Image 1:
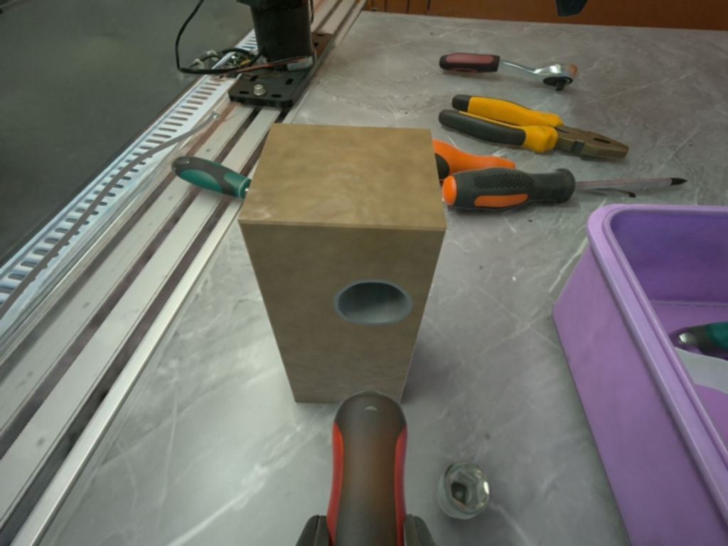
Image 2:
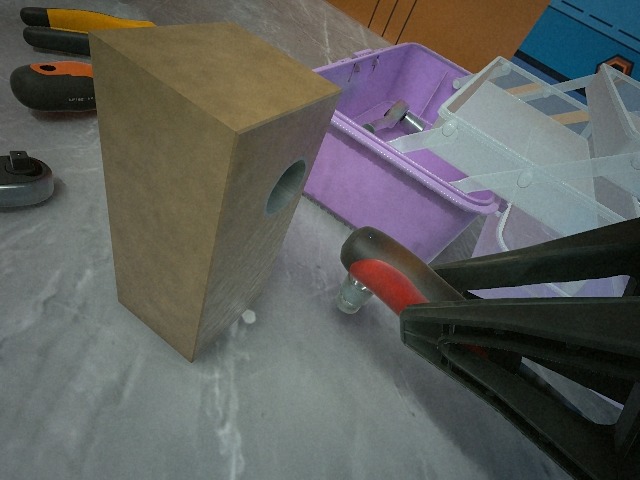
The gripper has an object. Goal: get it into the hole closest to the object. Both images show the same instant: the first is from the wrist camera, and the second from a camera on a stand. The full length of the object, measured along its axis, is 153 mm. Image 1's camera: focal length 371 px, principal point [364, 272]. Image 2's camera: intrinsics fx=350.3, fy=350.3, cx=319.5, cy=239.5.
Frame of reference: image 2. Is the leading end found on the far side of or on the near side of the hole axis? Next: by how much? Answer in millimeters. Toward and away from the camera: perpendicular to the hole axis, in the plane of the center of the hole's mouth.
far side, 2 mm

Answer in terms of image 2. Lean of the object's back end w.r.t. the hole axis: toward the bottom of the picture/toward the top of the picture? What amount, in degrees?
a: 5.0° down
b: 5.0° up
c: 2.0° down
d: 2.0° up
a

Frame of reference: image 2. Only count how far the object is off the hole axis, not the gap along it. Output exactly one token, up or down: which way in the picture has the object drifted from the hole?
down

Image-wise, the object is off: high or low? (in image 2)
Low

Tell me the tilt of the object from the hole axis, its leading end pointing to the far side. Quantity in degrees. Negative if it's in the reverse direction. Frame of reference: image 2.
-2.6

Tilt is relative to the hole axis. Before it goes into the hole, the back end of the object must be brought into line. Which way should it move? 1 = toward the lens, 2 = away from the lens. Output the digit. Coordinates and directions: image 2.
1
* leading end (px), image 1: [371, 394]
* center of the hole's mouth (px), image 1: [373, 304]
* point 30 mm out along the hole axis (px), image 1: [371, 395]
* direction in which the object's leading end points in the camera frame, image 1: [0.05, -0.83, 0.56]
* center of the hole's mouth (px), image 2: [286, 187]
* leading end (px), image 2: [348, 237]
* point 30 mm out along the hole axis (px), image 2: [354, 234]
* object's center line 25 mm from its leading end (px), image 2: [403, 283]
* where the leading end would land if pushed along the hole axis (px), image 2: [285, 192]
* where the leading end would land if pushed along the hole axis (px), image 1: [372, 308]
